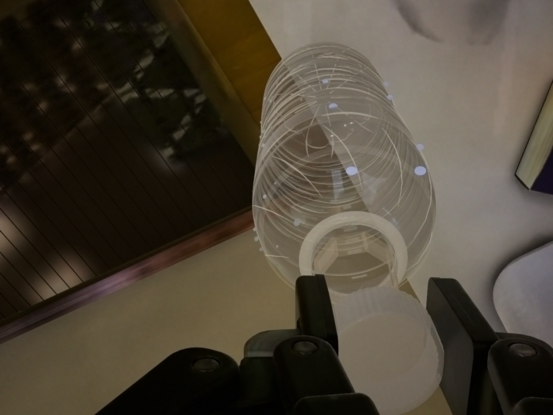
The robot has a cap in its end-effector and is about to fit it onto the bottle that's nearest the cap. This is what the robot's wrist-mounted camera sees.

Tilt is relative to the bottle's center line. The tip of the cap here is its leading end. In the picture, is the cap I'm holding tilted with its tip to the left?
Yes

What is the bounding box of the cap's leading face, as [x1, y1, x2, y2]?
[319, 285, 433, 387]

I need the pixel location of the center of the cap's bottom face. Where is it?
(376, 338)

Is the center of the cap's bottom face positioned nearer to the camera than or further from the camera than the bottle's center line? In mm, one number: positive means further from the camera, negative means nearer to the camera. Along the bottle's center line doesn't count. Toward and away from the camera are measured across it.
4.6

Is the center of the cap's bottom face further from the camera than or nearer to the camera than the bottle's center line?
further

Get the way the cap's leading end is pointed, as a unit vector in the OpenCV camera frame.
[0.00, -0.31, 0.95]

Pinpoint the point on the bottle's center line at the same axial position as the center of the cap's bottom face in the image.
(364, 325)

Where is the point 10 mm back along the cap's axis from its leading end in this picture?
(382, 359)

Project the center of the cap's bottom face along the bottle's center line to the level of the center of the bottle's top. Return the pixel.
(368, 296)

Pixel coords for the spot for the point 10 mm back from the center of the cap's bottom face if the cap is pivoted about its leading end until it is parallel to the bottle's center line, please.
(381, 363)

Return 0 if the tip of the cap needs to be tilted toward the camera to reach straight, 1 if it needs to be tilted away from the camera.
0

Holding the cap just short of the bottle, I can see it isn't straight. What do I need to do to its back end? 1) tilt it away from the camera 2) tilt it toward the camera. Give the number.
1

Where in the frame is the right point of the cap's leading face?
(433, 327)

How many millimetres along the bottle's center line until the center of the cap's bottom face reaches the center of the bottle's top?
18.9 mm

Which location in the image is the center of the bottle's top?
(357, 284)

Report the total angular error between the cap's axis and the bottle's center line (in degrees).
8°
